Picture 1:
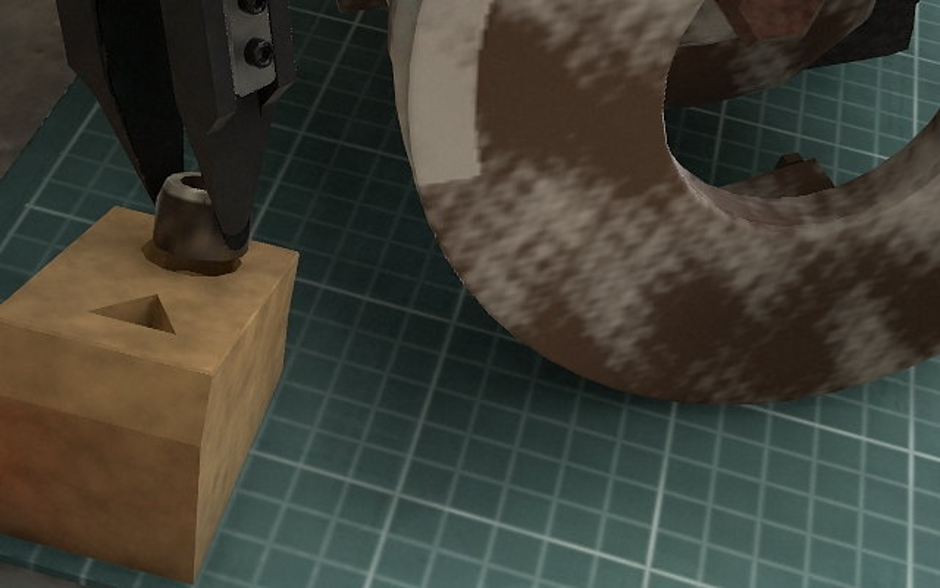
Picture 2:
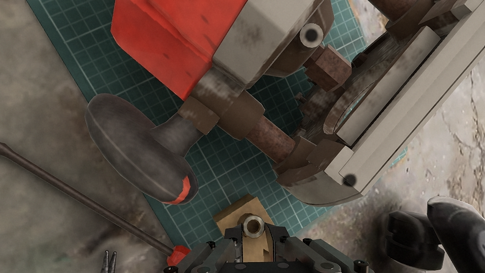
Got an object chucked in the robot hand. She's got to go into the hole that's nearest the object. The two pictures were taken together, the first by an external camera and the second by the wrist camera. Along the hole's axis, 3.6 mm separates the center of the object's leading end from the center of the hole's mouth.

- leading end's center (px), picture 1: (200, 245)
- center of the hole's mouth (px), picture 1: (191, 255)
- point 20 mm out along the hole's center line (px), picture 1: (206, 163)
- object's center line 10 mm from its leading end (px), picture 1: (205, 197)
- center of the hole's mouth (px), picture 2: (248, 225)
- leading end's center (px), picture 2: (253, 226)
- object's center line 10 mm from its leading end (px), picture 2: (253, 226)
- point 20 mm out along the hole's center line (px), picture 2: (251, 225)
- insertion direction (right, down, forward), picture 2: [-0.09, 0.28, 0.96]
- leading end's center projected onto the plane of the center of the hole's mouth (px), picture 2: (252, 226)
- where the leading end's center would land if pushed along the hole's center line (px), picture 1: (197, 262)

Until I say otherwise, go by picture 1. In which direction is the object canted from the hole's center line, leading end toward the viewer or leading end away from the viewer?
toward

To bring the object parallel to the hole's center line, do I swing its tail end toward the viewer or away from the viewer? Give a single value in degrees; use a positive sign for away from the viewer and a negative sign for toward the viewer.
-5

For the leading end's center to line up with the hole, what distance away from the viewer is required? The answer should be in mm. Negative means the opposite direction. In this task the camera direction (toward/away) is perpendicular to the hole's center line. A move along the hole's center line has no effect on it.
3

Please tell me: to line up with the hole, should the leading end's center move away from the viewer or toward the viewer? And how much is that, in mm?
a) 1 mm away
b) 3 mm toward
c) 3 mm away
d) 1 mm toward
c

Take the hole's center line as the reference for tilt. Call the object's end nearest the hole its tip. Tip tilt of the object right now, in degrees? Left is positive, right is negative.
-2°

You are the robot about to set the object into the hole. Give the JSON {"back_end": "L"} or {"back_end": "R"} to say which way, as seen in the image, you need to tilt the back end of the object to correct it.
{"back_end": "R"}

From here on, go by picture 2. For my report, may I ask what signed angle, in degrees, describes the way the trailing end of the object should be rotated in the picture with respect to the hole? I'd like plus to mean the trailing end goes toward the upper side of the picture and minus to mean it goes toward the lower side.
-2°
